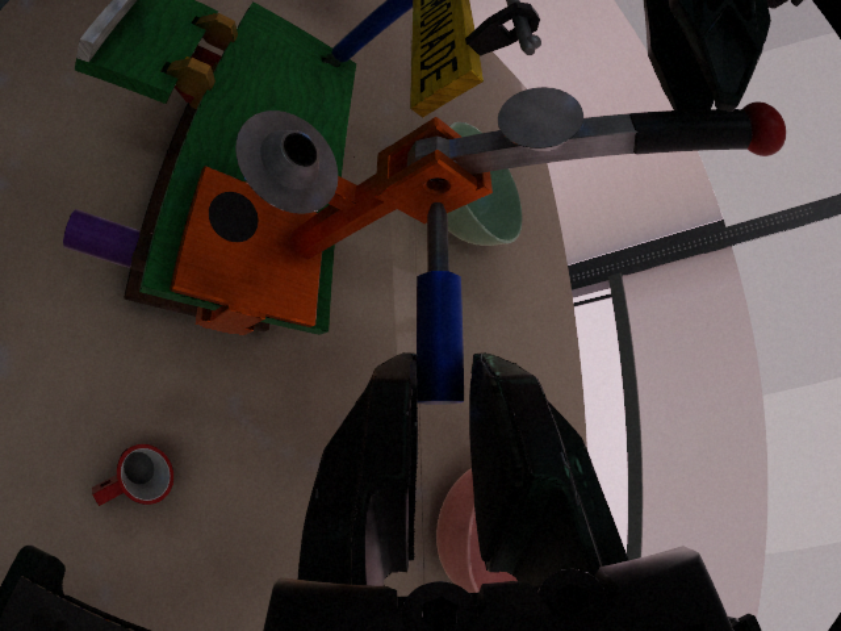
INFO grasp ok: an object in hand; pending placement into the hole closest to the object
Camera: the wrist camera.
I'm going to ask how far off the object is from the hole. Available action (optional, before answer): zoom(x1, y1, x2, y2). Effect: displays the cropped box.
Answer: zoom(380, 100, 540, 260)
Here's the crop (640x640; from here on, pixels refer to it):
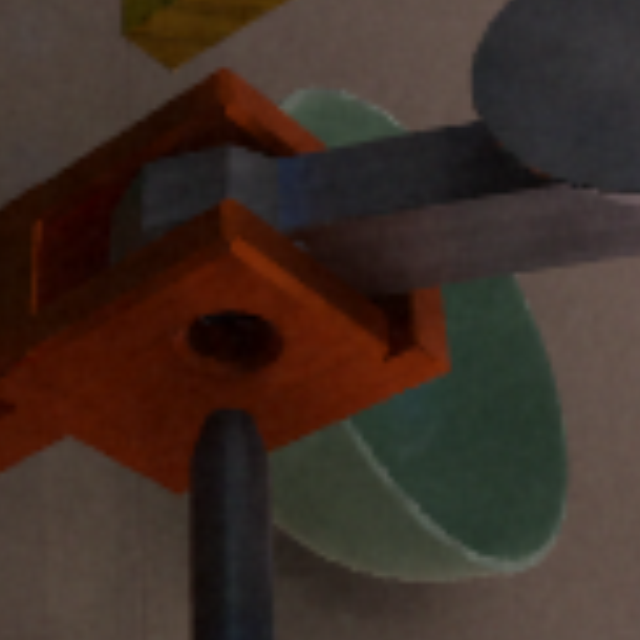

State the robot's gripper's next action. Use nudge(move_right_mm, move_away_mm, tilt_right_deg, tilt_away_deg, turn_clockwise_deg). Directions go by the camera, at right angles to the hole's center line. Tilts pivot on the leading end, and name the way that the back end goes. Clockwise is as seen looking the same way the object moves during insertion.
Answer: nudge(0.2, -4.7, 0, 0, 0)

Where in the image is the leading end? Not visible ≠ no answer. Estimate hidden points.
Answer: (229, 417)

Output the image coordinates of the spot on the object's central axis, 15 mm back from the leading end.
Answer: (232, 593)

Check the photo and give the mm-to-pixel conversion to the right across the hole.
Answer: 13.5

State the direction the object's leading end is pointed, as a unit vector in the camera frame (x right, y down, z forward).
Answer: [0.00, -0.96, 0.29]

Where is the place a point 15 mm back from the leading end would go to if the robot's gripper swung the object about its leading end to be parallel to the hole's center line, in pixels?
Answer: (232, 593)

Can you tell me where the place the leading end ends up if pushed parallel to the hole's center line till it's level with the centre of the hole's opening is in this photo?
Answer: (228, 377)

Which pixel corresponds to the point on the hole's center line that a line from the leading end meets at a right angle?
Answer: (230, 383)
